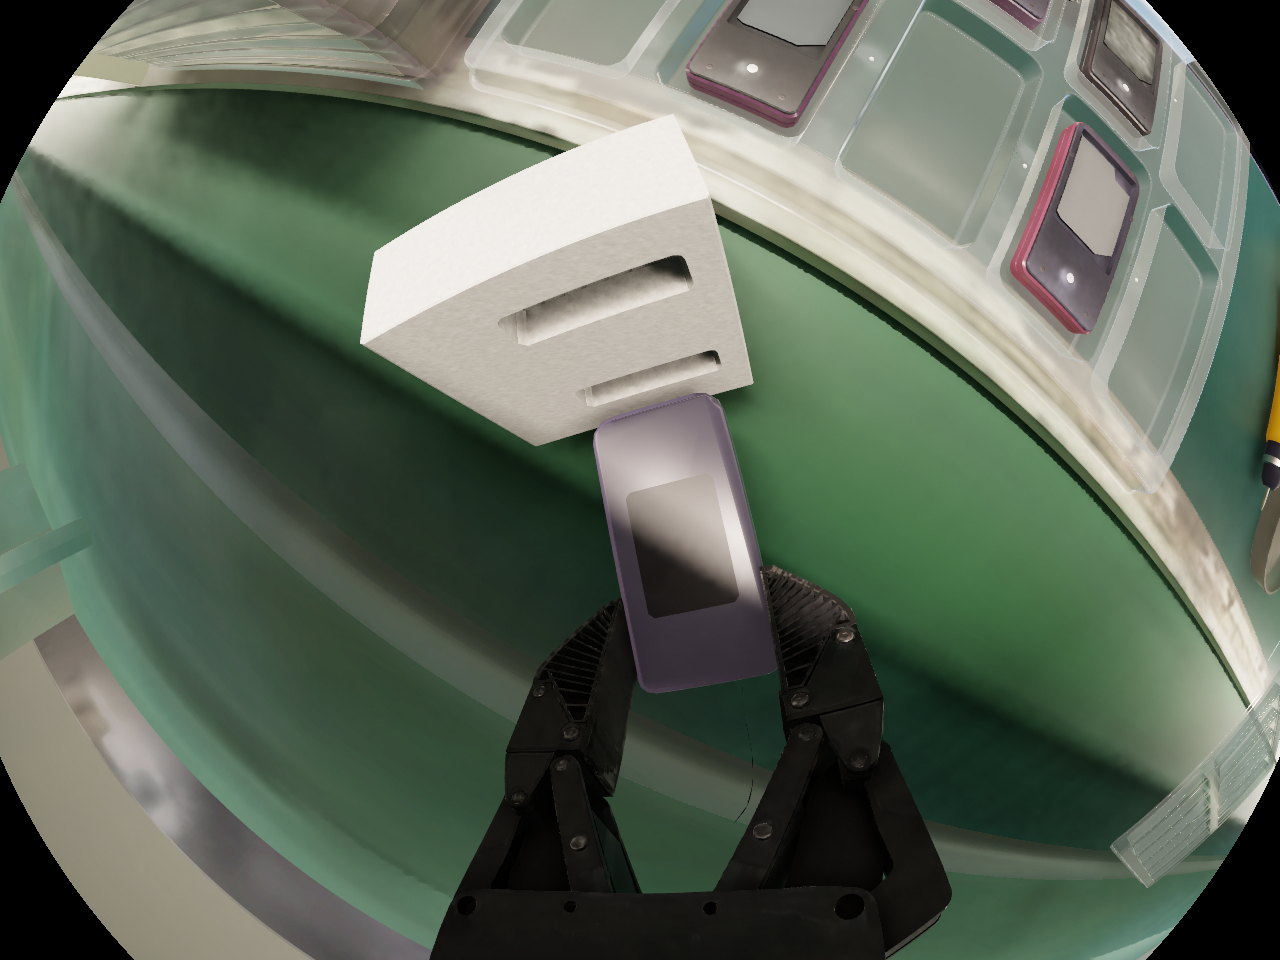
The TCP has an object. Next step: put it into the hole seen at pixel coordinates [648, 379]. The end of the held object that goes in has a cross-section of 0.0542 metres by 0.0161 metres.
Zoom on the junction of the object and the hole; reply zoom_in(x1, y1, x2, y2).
zoom_in(420, 270, 970, 820)
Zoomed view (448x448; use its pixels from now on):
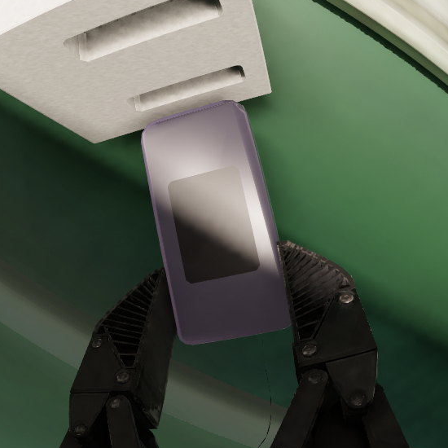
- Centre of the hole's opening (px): (186, 89)
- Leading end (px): (191, 113)
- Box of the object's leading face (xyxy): [148, 97, 235, 128]
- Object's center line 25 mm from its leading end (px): (202, 160)
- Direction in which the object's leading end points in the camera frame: [-0.19, -0.95, 0.24]
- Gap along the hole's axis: 3.5 mm
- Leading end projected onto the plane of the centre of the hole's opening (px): (190, 107)
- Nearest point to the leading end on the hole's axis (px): (187, 96)
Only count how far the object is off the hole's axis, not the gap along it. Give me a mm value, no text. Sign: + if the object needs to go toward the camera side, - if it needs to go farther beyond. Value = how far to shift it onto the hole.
20.2
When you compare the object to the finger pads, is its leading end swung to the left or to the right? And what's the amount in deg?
0°
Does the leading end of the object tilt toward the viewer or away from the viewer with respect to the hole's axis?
Toward
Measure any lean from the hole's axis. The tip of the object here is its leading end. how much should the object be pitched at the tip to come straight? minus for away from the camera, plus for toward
-3°
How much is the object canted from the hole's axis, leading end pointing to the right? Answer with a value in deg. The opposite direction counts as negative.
-1
